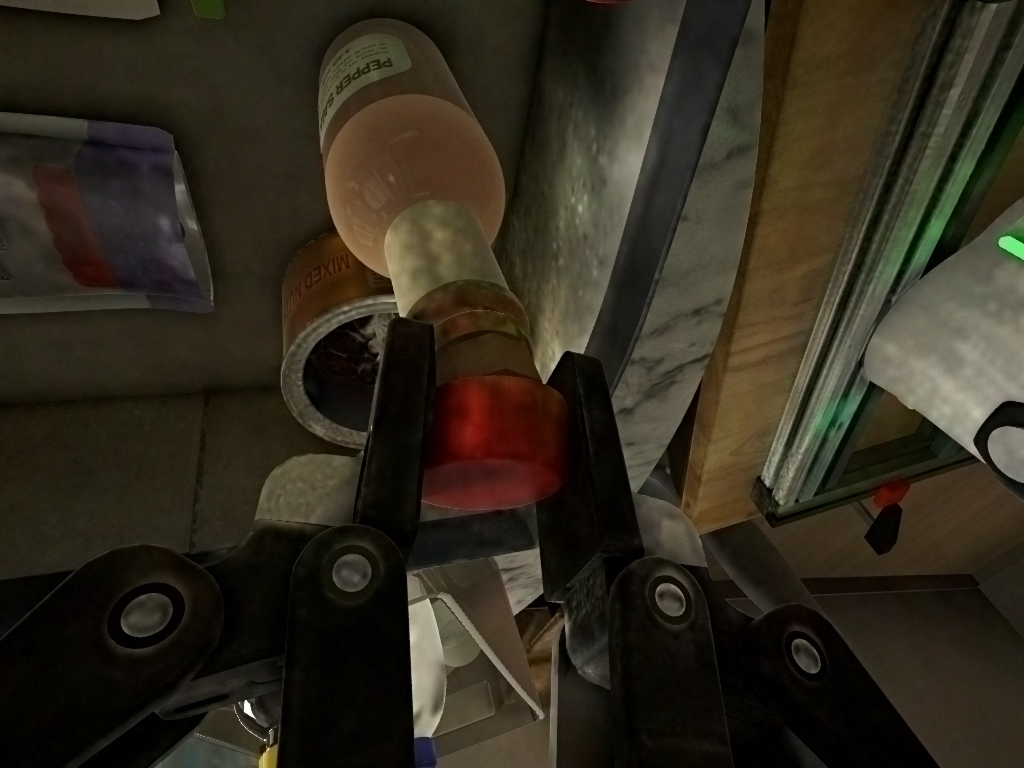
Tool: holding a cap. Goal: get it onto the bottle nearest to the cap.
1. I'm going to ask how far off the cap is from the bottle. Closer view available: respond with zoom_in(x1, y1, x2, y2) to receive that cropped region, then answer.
zoom_in(370, 190, 670, 490)
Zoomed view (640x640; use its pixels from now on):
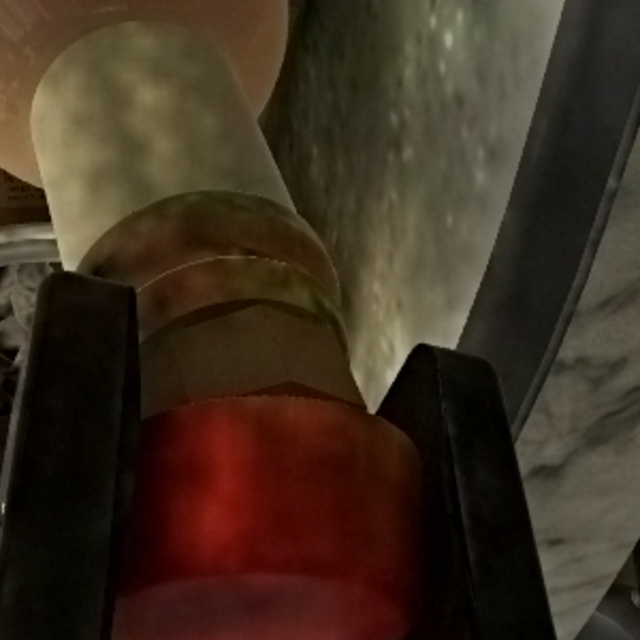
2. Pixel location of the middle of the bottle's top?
(264, 473)
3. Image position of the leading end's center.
(255, 474)
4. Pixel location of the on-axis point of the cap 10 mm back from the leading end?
(256, 592)
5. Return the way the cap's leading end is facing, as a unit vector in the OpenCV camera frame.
[-0.03, -0.85, 0.52]
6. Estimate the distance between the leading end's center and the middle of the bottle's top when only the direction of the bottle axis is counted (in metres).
0.005 m
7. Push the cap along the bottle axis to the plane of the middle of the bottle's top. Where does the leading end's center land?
(240, 429)
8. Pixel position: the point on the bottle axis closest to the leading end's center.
(279, 517)
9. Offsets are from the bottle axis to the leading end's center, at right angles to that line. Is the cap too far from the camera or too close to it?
Too close to the camera, by 6 mm.
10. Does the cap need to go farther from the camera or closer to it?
Farther from the camera, by 6 mm.
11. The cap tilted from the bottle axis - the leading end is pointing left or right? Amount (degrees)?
Right, 16°
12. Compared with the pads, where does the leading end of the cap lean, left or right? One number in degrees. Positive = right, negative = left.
-2
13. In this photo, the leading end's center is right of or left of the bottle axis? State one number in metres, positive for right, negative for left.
-0.001
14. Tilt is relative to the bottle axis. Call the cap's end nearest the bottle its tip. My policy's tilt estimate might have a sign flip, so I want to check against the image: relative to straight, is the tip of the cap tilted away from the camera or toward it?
The tip is tilted toward the camera.
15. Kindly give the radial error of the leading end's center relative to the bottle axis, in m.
0.006 m
